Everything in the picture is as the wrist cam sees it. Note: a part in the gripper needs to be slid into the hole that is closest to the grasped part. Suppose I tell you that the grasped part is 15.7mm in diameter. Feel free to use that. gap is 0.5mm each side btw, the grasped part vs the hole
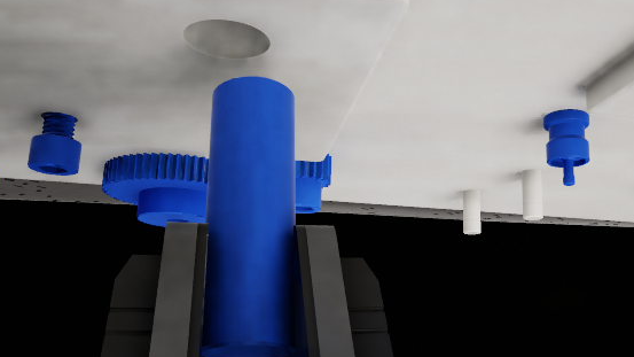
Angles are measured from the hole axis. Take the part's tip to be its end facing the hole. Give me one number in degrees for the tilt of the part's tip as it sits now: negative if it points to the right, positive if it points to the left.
+2°
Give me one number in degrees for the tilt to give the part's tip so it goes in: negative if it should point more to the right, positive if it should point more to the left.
-2°
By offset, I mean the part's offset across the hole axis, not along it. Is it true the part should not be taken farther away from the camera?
No
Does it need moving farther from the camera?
Yes.
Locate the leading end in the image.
(254, 97)
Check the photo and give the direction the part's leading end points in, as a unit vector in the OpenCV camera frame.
[-0.04, -0.91, 0.41]
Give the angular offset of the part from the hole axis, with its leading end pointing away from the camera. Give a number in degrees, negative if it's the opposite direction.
11
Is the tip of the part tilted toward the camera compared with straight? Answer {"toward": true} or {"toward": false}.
{"toward": false}
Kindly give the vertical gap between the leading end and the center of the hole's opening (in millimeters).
11.9
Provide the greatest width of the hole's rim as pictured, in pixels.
87
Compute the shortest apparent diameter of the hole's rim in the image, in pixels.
37
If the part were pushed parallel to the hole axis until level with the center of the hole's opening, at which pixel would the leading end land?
(257, 40)
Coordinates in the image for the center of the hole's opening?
(226, 40)
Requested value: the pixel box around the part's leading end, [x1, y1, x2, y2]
[212, 74, 294, 117]
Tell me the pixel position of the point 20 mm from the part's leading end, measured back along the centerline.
(251, 192)
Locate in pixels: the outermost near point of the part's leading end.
(256, 74)
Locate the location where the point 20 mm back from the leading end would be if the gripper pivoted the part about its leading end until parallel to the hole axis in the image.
(247, 198)
